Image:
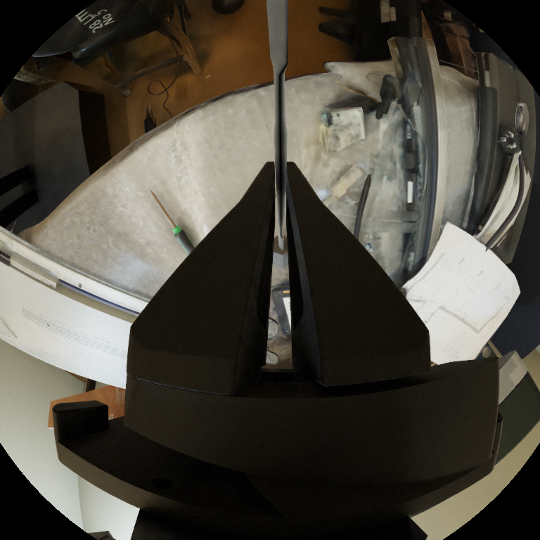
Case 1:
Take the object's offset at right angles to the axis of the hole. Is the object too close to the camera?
Yes.
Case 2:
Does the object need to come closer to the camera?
No.
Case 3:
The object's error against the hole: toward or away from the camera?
Toward
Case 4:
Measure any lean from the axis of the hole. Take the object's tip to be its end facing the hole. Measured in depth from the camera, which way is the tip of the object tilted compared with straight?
Away from the camera
